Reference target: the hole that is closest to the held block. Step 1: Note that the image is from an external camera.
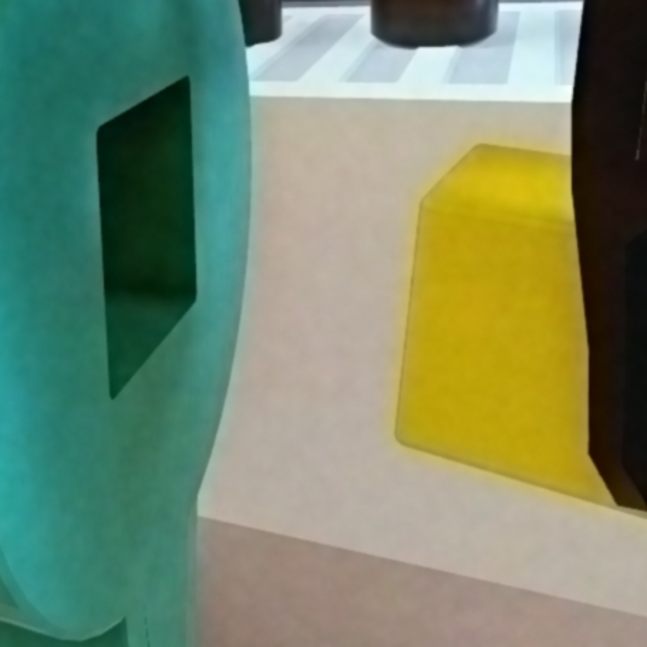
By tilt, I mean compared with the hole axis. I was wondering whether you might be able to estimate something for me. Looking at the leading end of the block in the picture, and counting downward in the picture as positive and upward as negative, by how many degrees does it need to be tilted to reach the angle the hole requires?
+6°

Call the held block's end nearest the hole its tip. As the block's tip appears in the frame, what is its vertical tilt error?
Tip tilted up

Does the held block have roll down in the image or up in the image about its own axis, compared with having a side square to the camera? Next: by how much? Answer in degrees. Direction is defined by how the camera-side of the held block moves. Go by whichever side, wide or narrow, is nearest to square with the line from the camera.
down, 20°

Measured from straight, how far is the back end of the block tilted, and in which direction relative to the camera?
4°, toward the camera

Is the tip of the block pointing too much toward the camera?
No

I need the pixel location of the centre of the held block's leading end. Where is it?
[434, 283]

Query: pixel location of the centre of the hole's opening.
[153, 225]

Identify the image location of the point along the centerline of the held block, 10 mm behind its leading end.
[533, 303]

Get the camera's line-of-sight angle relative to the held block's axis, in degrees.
81°

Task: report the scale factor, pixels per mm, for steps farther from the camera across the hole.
2.6

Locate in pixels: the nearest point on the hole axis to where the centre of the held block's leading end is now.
[435, 251]

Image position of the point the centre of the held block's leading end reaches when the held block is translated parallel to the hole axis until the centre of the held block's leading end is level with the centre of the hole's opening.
[154, 253]
